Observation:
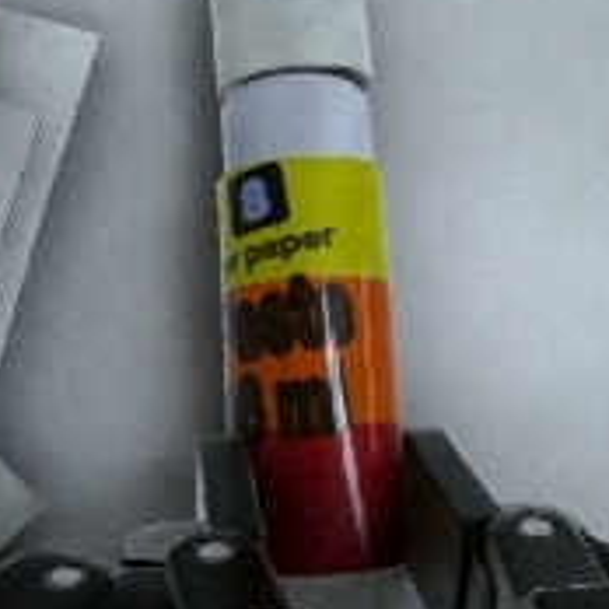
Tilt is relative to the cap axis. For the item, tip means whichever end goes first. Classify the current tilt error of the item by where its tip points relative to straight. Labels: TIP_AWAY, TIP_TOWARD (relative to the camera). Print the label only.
TIP_AWAY
